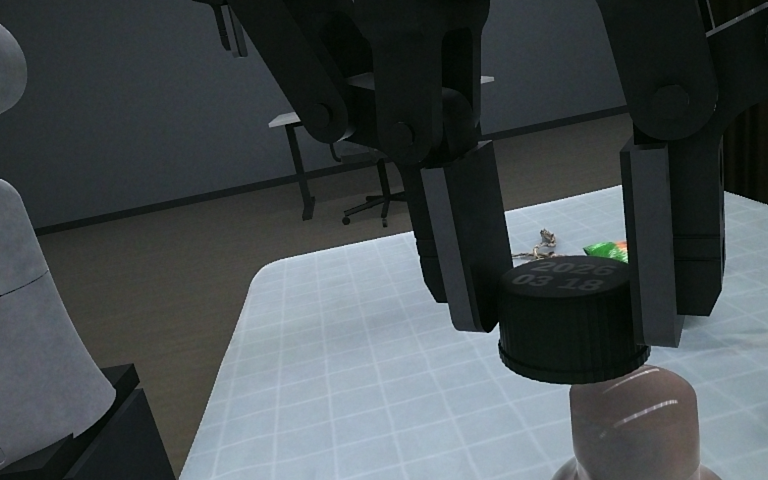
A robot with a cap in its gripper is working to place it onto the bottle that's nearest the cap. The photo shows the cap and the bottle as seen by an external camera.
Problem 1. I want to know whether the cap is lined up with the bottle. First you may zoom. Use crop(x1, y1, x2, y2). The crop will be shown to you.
crop(358, 70, 768, 480)
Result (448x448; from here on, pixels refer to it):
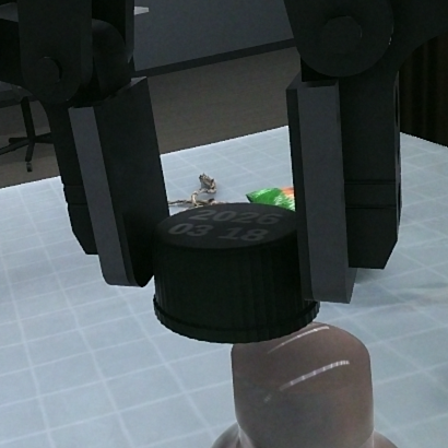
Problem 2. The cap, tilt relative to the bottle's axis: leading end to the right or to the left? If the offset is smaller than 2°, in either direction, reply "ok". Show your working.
Leading end at (234, 305)
10 mm back along its center line: (229, 257)
If it were straight, that would be at (228, 258)
The difference has a component of 0.7 px to the right
At about 5.5 px/mm, that's 0.7 / 5.5 = 0.1 mm
Its tail end leans asin(0.1 / 10) = 1° that way, so its leading end points to the left
So: ok
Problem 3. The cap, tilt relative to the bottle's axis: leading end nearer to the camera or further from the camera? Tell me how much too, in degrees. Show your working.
If it were straight, the cap would be seen about 60° from end-on
It's seen about 64° from end-on
Its tail end leans 64 - 60 = 4° further from the camera, so its leading end points nearer to the camera
So: 4° nearer
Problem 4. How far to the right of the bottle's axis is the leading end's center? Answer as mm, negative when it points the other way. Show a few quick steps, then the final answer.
Leading end at (234, 305), bottle at (297, 353)
Gap along the axis ≈ 11.0 mm
Pushed straight on, it lands at (239, 354)
Its miss has a component of 57.9 px to the left
Scale that way ≈ 5.41 px/mm
Offset = 57.9 / 5.41 = 10.7 mm
So: -10.7
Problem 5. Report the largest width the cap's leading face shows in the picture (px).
165
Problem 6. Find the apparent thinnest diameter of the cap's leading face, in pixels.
71
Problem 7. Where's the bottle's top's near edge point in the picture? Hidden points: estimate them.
(304, 394)
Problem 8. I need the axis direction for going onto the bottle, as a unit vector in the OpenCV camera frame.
[0.19, 0.94, 0.29]
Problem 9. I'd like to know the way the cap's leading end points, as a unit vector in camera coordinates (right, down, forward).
[0.17, 0.96, 0.24]
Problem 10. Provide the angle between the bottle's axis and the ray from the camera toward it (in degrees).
56
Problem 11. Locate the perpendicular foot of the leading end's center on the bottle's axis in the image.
(293, 303)
